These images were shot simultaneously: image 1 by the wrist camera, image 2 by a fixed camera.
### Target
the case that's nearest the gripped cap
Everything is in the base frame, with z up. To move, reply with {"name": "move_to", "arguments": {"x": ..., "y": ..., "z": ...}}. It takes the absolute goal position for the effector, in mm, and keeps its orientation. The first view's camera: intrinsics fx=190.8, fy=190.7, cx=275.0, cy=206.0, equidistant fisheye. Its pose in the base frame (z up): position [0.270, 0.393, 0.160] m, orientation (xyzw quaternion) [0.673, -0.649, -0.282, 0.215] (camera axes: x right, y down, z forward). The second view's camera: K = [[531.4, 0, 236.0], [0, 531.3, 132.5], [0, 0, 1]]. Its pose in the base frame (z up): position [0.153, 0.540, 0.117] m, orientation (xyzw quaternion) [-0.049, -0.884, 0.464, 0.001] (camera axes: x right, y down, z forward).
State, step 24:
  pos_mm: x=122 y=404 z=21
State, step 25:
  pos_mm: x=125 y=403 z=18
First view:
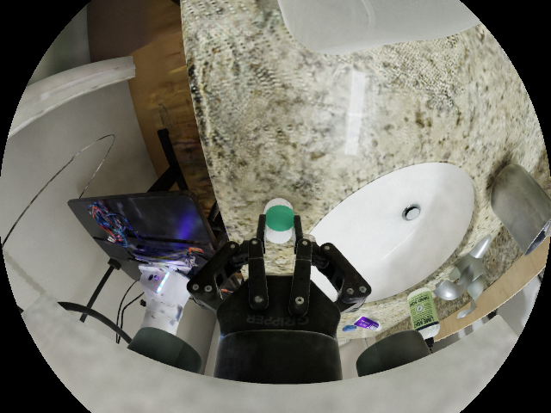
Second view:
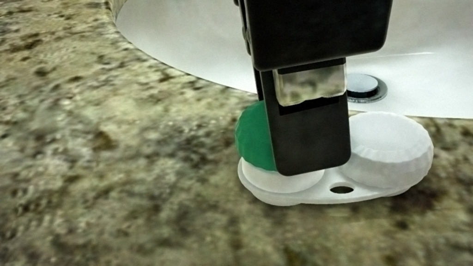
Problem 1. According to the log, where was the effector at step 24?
x=122 y=404 z=21
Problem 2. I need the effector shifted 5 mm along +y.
{"name": "move_to", "arguments": {"x": 125, "y": 408, "z": 18}}
